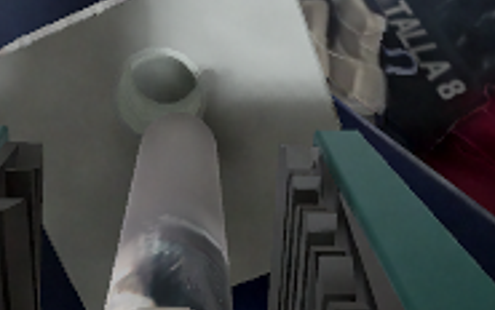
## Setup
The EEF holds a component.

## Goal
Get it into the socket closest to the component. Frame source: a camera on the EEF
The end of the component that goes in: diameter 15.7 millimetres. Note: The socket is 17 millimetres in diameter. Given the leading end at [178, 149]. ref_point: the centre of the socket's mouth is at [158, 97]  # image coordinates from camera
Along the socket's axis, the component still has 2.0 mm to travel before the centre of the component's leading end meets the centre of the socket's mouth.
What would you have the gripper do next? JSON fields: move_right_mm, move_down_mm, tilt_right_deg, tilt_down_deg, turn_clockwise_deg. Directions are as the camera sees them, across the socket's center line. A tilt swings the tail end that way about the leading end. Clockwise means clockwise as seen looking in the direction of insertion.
{"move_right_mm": -4.1, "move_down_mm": -10.5, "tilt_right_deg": -1, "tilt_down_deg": -1, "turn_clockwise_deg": 0}
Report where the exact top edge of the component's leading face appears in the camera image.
[178, 111]
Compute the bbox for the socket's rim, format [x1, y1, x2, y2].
[116, 54, 199, 138]
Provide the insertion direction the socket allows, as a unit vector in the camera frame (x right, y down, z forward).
[0.02, -0.40, 0.91]
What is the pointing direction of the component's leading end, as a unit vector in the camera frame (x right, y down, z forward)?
[0.01, -0.43, 0.90]
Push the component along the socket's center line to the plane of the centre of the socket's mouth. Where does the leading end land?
[178, 147]
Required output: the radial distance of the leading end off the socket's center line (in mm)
11 mm
